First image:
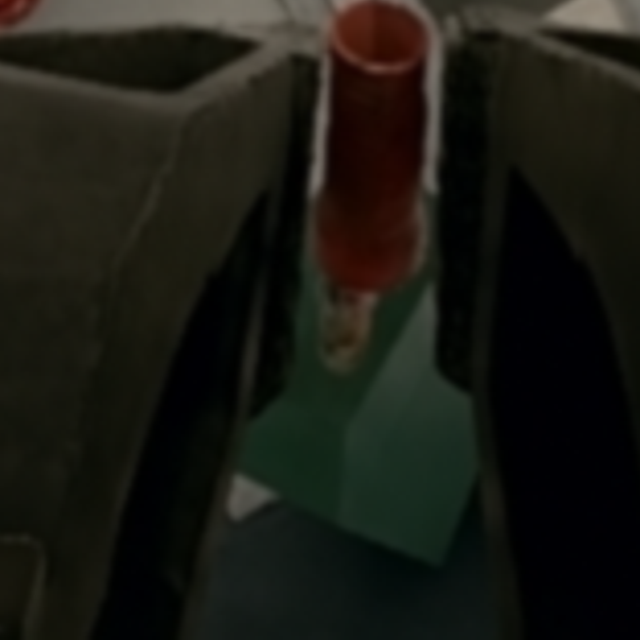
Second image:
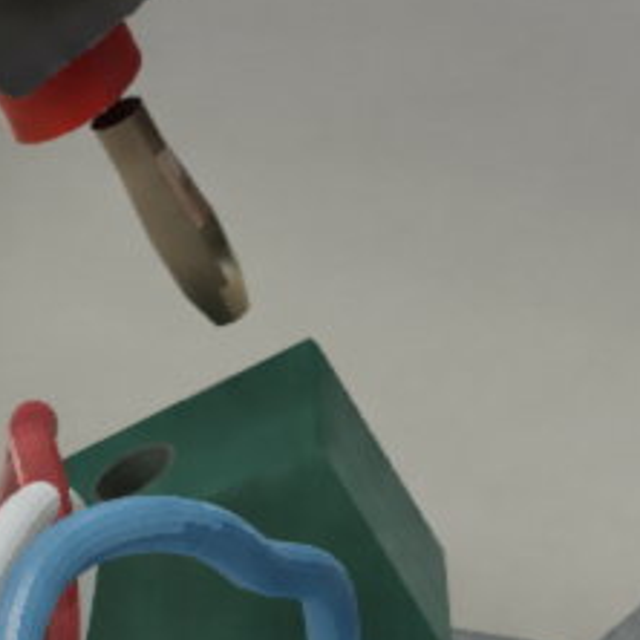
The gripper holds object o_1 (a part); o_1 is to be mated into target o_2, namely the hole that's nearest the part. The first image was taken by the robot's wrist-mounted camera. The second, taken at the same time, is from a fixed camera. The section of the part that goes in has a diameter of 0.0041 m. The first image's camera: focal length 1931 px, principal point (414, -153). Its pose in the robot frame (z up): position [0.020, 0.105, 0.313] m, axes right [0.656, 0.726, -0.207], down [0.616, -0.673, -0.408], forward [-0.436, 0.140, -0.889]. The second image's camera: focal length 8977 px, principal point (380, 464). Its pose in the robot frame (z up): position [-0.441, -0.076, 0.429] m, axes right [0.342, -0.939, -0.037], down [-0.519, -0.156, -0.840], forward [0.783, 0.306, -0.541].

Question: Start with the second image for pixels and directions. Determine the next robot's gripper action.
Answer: Swing the part's rear end 3° left, pivoting on its leading end. Shift the part 9.8 mm left and 1.7 mm toward the camera. Then push it straight in.
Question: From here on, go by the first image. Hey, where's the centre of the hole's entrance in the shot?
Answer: (347, 291)
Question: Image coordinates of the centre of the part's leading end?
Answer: (340, 363)
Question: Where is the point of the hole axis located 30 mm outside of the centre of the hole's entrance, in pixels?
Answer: (363, 77)
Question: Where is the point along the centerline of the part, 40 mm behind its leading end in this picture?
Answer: (366, 80)
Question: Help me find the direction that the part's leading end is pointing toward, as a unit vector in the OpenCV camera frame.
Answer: [-0.07, 0.68, 0.73]
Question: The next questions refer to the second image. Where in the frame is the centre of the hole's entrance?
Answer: (132, 473)
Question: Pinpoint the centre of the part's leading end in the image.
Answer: (231, 314)
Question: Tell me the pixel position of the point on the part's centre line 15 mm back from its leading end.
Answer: (117, 104)
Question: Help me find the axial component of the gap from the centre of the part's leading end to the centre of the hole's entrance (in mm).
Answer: 4.5 mm
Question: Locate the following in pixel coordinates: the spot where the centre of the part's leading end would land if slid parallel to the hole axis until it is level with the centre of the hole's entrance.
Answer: (268, 374)
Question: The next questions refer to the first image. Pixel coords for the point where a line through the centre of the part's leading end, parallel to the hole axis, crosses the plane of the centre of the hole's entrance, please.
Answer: (338, 391)
